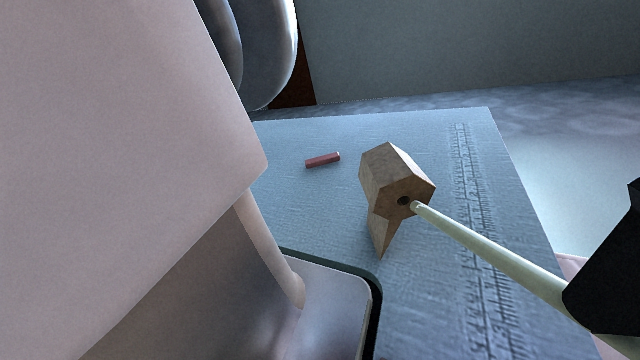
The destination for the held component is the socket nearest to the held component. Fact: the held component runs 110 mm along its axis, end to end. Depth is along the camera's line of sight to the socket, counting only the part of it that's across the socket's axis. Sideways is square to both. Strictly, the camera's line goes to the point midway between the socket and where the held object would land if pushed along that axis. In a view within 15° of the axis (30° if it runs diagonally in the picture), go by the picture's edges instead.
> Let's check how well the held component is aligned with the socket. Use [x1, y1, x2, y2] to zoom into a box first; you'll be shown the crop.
[380, 180, 480, 280]
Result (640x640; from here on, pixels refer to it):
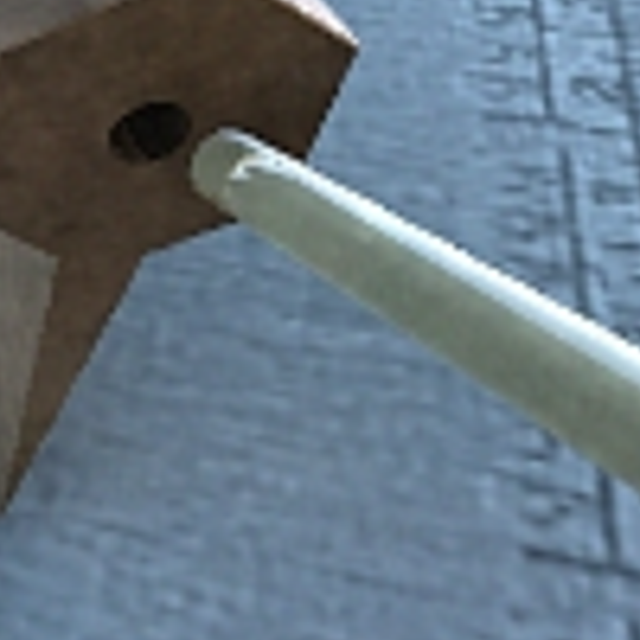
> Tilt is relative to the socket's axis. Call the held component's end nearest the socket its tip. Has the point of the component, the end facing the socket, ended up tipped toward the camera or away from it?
Away from it
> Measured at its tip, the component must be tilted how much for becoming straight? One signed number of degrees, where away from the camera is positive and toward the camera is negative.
-23°
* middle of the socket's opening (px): (149, 133)
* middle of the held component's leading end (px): (227, 167)
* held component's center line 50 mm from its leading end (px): (628, 412)
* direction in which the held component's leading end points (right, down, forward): [-0.02, -0.17, 0.99]
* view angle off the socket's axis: 49°
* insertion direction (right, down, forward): [-0.07, -0.59, 0.81]
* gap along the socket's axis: 8.1 mm
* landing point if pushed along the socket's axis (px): (192, 113)
